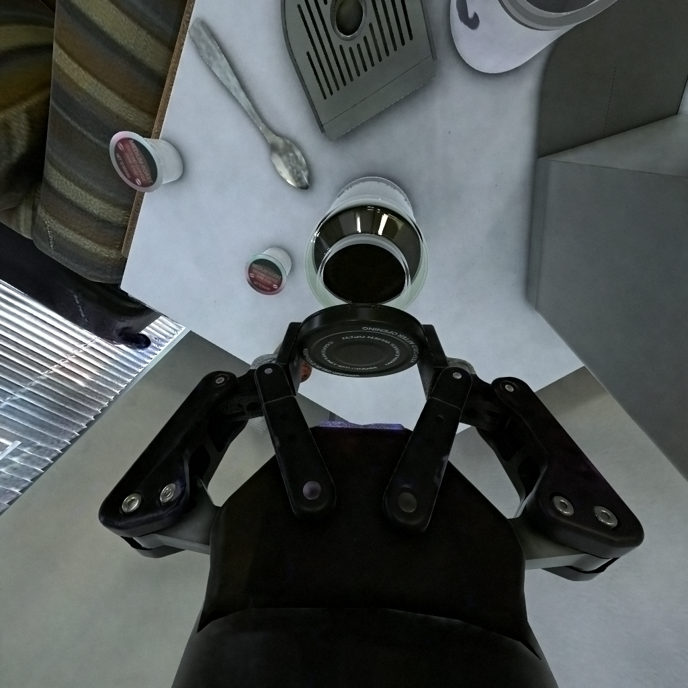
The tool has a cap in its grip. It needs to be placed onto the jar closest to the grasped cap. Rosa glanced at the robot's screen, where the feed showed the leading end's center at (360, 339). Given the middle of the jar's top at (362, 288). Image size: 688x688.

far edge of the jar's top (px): (358, 327)
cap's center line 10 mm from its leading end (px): (360, 356)
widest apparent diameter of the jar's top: 95 px
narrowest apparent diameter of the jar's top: 88 px
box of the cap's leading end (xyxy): [297, 302, 424, 364]
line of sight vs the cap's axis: 62°
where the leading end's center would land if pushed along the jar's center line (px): (363, 302)
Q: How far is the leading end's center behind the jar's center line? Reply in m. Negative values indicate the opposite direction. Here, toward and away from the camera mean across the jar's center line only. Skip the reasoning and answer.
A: 0.0104
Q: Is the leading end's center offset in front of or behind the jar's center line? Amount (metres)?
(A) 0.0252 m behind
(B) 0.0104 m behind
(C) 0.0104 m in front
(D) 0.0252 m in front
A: B
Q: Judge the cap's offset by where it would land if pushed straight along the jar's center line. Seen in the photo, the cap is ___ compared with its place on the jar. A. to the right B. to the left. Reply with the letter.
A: A
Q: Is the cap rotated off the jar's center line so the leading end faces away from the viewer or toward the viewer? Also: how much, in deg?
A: toward, 26°
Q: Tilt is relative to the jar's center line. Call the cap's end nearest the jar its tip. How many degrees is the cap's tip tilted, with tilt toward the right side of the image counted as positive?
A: -5°
